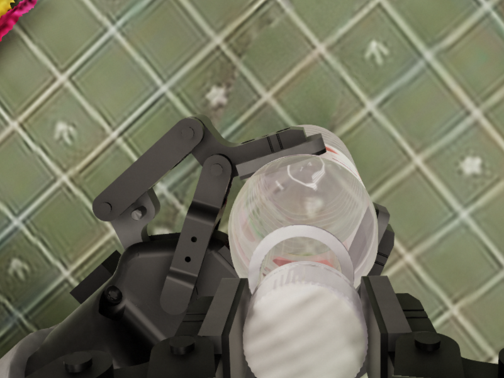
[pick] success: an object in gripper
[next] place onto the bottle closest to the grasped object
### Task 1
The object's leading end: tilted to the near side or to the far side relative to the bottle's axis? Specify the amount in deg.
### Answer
0°
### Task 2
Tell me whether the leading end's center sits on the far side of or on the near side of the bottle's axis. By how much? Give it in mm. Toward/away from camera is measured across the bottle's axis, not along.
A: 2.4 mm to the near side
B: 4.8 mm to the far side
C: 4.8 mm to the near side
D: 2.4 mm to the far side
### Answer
D
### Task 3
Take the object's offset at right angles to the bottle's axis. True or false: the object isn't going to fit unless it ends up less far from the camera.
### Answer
True
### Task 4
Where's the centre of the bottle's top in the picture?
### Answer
(300, 276)
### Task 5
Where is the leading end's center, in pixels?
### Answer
(305, 316)
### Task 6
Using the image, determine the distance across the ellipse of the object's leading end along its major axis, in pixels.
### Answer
115 px
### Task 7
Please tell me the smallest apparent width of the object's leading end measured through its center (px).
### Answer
108 px
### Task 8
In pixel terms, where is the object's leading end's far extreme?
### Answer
(303, 369)
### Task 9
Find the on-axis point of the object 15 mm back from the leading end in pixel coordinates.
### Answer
(305, 341)
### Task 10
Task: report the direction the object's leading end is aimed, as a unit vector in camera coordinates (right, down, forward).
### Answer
[0.02, -0.15, 0.99]
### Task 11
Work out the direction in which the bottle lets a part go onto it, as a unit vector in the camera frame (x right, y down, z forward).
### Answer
[0.03, -0.15, 0.99]
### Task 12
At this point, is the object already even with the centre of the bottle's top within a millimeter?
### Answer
No
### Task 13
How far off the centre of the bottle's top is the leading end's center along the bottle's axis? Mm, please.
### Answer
23.9 mm
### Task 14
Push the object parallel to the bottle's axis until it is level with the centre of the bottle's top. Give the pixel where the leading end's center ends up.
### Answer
(306, 284)
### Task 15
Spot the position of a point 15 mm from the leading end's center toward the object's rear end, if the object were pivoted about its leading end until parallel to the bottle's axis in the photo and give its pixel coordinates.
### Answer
(304, 341)
